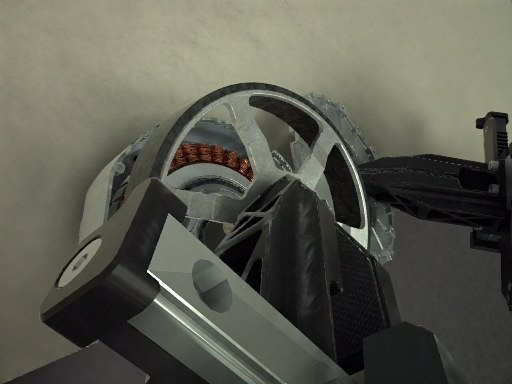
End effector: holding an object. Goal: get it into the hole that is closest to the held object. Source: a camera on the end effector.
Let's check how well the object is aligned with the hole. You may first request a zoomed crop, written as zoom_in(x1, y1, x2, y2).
zoom_in(150, 160, 260, 270)
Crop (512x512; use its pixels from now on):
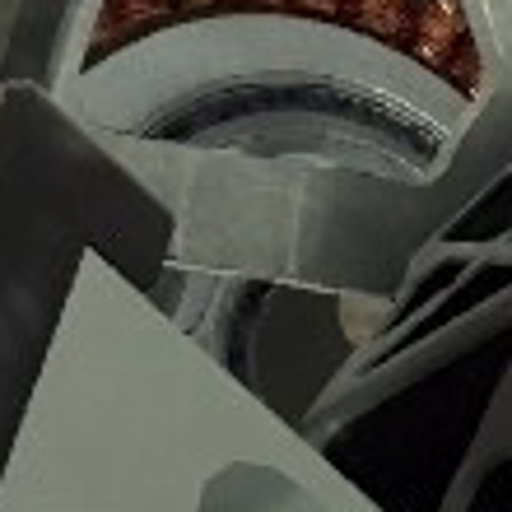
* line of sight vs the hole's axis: 34°

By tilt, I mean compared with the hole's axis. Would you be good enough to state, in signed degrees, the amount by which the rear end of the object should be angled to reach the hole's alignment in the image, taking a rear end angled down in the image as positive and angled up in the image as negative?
-8°

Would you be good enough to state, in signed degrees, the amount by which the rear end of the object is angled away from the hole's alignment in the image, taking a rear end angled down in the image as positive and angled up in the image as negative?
+8°
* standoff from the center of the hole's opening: 14.2 mm

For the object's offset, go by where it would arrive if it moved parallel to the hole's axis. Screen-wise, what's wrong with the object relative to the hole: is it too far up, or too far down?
It's too far up on the screen.

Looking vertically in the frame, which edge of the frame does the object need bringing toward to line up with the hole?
The bottom edge
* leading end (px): [372, 309]
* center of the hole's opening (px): [337, 367]
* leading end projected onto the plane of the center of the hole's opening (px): [273, 345]

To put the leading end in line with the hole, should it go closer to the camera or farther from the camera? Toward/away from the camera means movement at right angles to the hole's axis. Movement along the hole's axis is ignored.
farther
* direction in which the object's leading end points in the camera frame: [-0.60, 0.11, 0.79]
